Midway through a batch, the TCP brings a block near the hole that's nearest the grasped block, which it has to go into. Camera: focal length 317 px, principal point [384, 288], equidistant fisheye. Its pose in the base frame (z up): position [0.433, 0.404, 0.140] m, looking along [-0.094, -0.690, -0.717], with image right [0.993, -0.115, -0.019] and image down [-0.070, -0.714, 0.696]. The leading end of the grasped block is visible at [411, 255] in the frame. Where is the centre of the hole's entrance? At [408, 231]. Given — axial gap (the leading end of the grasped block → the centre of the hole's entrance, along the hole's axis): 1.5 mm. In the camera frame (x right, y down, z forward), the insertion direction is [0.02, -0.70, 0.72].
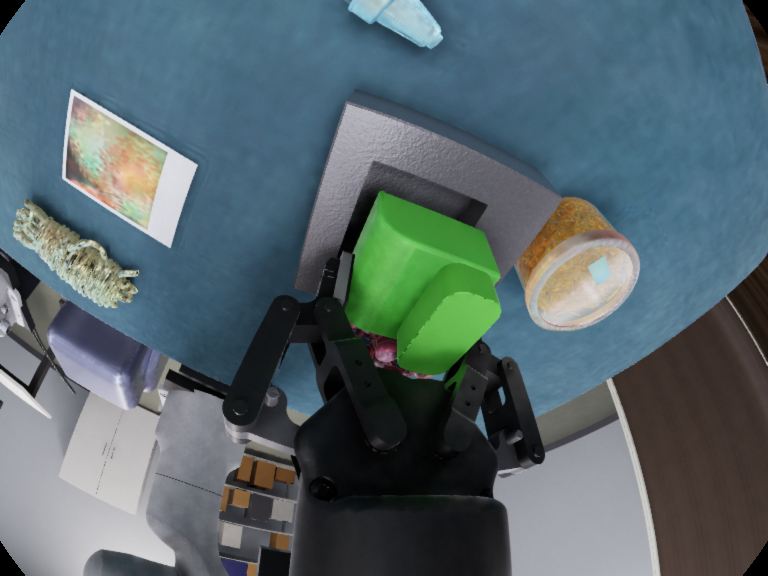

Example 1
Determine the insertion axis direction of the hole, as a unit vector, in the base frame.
[0.00, 0.00, -1.00]
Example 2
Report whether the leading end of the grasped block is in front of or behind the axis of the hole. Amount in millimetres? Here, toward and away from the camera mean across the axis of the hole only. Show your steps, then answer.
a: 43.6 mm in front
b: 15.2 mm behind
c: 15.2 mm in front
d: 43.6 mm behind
Leading end at [411, 255], hole at [408, 231]
Gap along the axis ≈ 1.5 mm
Pushed straight in, it lands at [410, 253]
Its miss has a component of 21.8 px away from the viewer
Scale that way ≈ 1.43 px/mm
Offset = 21.8 / 1.43 = 15.2 mm
=> b
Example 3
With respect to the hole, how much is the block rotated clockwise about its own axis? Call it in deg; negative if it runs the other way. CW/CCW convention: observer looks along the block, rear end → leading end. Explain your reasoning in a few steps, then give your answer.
Across its leading end, its midline runs from [359, 237] to [457, 271]
Matched to the hole, that would run from [358, 238] to [458, 271]
So it's rolled about 1° clockwise
=> 1
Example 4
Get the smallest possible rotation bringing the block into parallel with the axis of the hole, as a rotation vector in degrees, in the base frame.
[1, 0, 0]
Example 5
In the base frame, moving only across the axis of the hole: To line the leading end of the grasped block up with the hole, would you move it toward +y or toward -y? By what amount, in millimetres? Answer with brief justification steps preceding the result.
Move to the right ≈ -0.2 mm, along [1.00, 0.00, 0.00]
Move away from the viewer ≈ -15.2 mm, along [0.00, -1.00, 0.00]
y: -0.2 × 0.0 + -15.2 × -1.0 = 15.2 mm
=> +y, 15.2 mm
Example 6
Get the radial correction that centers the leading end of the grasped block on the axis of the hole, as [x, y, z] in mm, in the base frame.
[-0.2, 15.2, 0.0]
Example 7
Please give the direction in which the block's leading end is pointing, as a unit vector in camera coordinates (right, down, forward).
[0.03, -0.68, 0.73]
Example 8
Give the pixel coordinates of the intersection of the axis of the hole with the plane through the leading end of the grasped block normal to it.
[408, 233]
